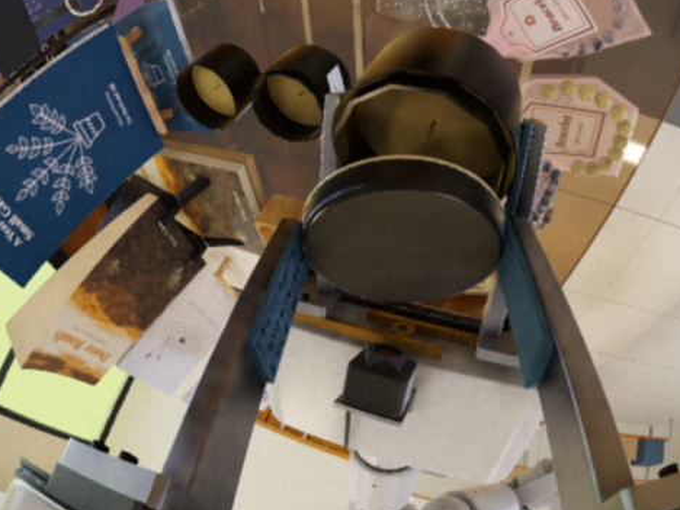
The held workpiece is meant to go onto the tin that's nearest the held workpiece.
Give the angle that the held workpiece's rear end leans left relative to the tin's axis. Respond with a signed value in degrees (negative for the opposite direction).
-15
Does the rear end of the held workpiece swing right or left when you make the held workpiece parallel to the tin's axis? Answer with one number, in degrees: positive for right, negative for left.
-15
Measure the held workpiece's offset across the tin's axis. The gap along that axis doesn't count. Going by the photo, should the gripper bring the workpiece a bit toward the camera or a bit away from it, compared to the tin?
A bit toward the camera, 16.9 mm.
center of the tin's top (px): (415, 166)
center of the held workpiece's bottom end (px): (403, 231)
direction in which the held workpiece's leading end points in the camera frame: [0.03, -0.81, 0.58]
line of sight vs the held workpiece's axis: 52°
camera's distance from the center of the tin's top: 12.1 cm
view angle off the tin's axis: 42°
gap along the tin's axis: 13.9 mm
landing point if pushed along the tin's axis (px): (414, 202)
